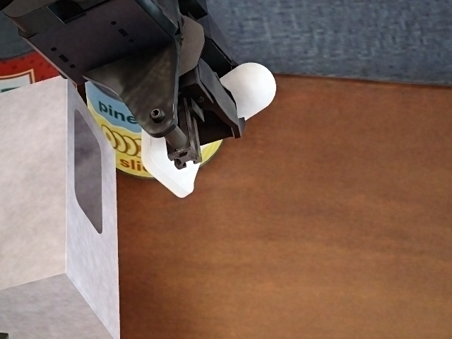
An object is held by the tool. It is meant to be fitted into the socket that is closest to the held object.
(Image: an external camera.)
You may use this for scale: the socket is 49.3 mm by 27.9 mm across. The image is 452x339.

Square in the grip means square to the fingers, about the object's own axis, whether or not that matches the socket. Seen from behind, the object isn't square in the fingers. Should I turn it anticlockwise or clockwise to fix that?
anticlockwise
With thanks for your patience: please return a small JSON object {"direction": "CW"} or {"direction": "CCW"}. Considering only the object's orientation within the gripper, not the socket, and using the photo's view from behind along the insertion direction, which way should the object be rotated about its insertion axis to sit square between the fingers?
{"direction": "CCW"}
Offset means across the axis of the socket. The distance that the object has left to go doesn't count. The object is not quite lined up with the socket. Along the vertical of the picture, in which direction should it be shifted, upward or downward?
Downward
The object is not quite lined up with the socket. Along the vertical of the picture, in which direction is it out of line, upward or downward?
Upward
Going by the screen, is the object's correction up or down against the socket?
The correction is down on the screen.
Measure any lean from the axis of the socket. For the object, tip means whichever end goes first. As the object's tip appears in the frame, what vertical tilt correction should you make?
Tip tilted up
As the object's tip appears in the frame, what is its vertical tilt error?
Tip tilted down
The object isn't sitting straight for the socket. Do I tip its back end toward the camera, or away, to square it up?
Away
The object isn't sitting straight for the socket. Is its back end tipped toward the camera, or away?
Toward
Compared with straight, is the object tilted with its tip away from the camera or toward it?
It's tilted with its tip away from the camera.
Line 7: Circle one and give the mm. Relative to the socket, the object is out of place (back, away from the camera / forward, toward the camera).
Back, away from the camera, 13 mm
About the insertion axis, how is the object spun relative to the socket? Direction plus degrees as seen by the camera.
CW 9.2°
